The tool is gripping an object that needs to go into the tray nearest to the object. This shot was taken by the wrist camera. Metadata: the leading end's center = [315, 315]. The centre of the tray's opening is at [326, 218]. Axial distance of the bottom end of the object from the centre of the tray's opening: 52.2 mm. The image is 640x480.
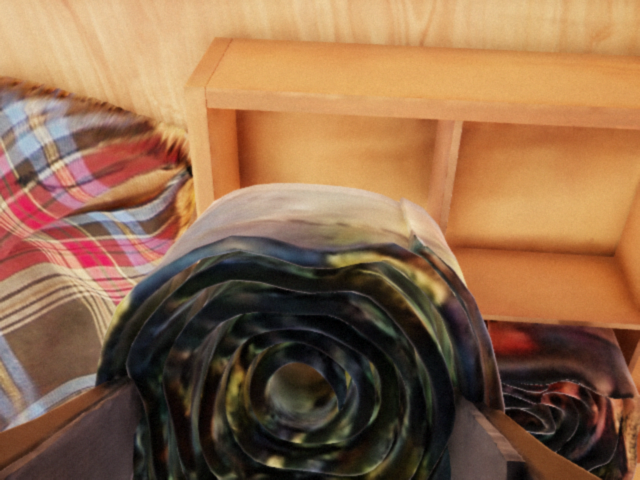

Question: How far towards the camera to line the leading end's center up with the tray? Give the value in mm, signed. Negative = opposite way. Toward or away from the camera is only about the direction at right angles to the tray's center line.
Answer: 0
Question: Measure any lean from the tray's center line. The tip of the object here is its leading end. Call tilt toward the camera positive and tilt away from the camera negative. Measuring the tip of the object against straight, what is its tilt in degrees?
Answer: -19.3°
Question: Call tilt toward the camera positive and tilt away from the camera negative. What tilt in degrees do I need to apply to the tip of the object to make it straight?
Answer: +19.3°
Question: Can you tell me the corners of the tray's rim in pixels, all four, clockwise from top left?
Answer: [206, 106], [456, 119], [427, 311], [222, 297]
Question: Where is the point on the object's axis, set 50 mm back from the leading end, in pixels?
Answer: [302, 402]
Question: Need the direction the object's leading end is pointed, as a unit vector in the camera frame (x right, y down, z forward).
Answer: [0.05, -0.28, 0.96]
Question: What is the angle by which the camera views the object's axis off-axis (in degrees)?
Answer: 22.9°
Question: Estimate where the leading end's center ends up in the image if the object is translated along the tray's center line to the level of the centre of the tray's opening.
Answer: [327, 217]
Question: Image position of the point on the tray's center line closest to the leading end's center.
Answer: [314, 315]
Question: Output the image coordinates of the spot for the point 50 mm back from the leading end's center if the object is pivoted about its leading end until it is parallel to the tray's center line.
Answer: [297, 459]
